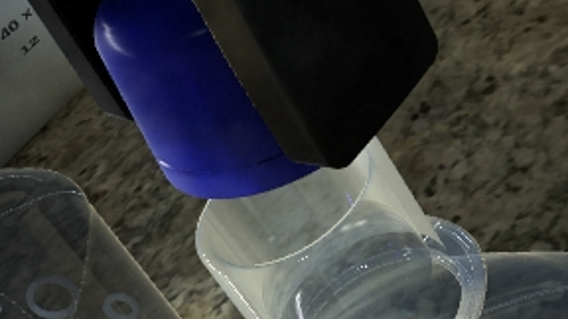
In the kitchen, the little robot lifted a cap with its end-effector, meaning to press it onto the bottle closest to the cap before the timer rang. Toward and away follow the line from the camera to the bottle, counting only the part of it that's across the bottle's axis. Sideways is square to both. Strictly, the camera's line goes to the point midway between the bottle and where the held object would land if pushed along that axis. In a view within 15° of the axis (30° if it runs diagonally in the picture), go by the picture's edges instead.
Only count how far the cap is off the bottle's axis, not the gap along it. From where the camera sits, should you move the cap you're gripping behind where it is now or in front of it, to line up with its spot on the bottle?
In front
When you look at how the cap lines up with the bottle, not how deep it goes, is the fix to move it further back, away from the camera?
No
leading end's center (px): (276, 116)
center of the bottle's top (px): (287, 195)
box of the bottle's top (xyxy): [195, 120, 383, 277]
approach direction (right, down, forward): [0.47, 0.76, 0.45]
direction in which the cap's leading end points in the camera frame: [0.38, 0.81, 0.45]
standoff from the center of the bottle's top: 0.0051 m
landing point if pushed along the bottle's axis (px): (296, 145)
